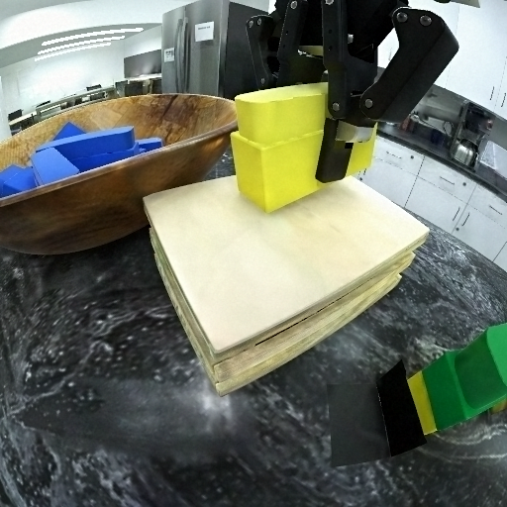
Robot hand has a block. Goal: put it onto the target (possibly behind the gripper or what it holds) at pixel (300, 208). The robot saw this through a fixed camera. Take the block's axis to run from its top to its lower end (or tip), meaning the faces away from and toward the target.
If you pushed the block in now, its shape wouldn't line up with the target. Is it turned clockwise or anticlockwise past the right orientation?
It's turned anticlockwise past it.

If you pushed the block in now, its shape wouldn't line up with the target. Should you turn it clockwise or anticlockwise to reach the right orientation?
Turn it clockwise.

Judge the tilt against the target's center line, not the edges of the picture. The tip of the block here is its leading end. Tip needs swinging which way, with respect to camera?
Toward the camera.

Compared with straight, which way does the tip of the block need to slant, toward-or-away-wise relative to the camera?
Toward the camera

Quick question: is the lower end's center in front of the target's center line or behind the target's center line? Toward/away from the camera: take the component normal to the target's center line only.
Behind

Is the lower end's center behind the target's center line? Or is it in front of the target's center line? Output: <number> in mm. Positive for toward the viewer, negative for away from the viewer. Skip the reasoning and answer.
-29.2

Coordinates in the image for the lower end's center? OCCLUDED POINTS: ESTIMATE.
[311, 175]

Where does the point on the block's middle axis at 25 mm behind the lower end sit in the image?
[313, 140]

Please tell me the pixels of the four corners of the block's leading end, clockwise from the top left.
[237, 189], [340, 150], [371, 166], [266, 214]

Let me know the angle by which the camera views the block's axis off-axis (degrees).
60

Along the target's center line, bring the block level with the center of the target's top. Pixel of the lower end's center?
[308, 188]

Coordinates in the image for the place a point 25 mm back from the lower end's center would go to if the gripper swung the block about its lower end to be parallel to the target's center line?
[318, 140]

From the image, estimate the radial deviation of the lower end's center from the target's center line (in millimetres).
29.4
